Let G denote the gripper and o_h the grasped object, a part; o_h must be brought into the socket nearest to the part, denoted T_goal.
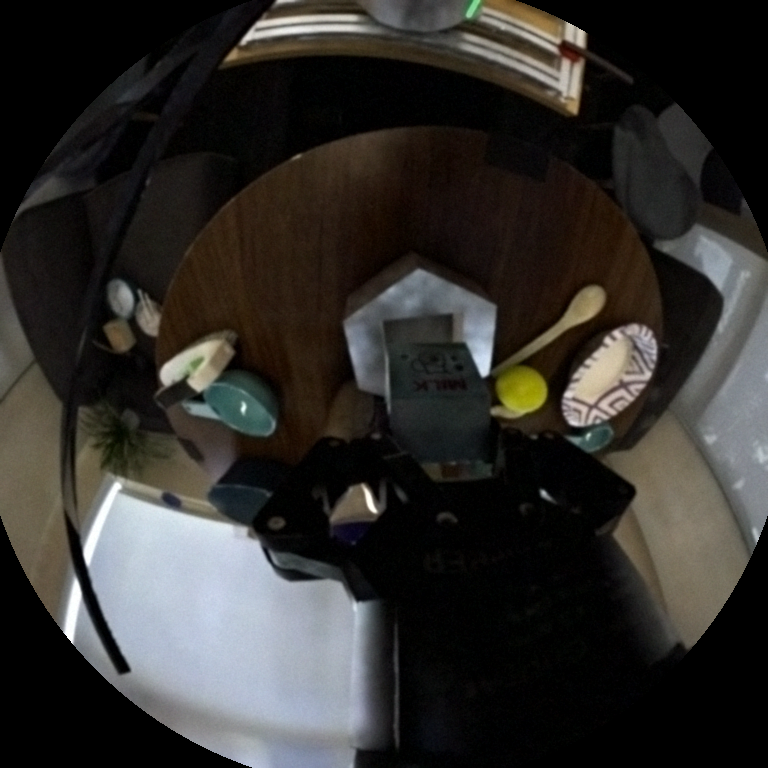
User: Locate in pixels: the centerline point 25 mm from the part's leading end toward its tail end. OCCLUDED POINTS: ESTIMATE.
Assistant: (428,396)
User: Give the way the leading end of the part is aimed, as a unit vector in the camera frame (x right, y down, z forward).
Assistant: [-0.03, -0.65, 0.76]
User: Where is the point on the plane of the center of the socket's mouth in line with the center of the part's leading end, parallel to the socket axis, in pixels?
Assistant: (419,356)
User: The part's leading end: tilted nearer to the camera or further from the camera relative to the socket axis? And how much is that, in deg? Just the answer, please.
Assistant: 1° further
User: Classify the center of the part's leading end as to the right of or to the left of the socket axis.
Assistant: Left
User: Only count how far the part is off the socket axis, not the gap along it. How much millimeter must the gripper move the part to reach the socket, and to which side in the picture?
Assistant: 4.0 mm to the right
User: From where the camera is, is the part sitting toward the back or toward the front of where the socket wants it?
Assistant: back
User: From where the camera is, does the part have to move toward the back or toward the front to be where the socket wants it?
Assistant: front
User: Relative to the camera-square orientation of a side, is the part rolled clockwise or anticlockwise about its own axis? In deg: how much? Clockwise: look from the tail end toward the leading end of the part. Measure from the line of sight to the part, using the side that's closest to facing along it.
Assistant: 15° clockwise
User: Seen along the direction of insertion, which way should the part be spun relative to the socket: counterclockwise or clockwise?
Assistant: It should be spun counterclockwise.
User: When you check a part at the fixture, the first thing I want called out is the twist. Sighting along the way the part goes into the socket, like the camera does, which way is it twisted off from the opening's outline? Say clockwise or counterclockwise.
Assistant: clockwise
